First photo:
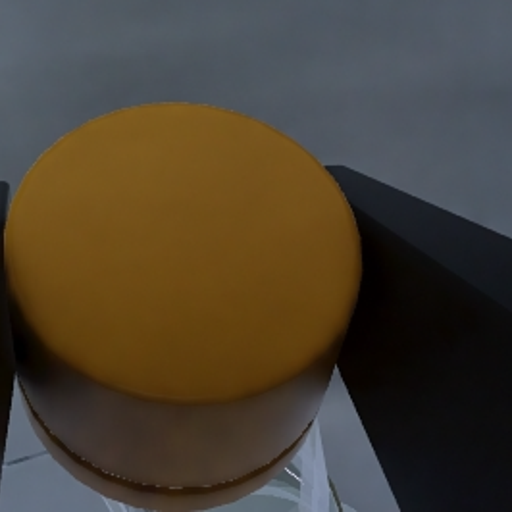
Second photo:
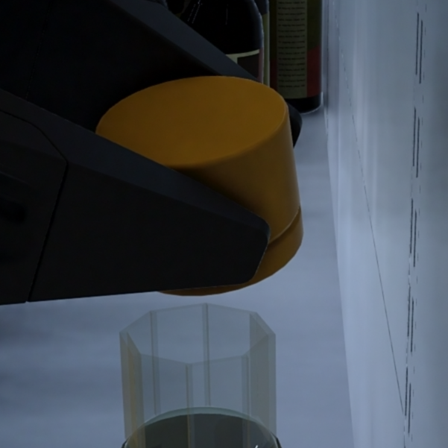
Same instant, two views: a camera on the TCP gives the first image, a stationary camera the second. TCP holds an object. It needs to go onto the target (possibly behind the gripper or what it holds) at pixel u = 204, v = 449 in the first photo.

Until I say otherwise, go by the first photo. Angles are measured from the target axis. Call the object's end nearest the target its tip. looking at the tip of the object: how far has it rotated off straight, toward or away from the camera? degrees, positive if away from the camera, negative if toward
+7°
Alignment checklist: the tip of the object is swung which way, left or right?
left
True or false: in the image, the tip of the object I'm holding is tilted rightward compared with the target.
False
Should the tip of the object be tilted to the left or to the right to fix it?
The tip should be tilted to the right.
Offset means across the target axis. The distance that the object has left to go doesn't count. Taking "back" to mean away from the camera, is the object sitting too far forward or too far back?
too far back
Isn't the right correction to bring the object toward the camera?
Yes
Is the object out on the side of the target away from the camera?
Yes
